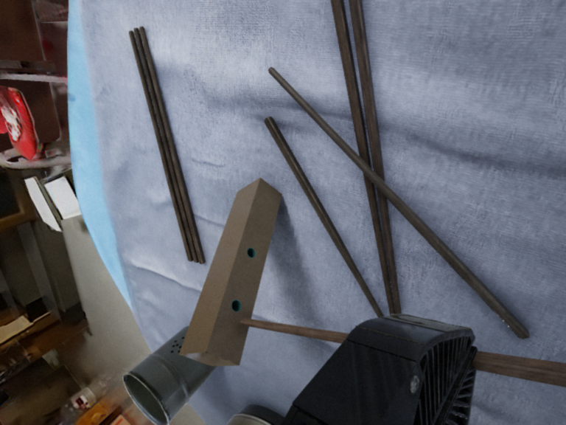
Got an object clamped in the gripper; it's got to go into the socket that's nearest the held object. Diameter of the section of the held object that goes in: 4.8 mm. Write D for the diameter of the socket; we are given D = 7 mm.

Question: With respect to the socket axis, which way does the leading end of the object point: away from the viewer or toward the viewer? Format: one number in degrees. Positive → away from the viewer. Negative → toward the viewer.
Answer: -5
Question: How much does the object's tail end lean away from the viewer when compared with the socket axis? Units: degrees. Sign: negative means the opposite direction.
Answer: +5
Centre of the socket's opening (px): x=236, y=305
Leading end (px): x=241, y=321
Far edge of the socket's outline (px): x=240, y=305
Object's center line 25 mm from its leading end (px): x=270, y=326
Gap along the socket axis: 3.9 mm
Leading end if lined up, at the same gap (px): x=239, y=304
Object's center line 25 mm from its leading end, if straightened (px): x=266, y=317
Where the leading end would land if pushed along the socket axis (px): x=238, y=322
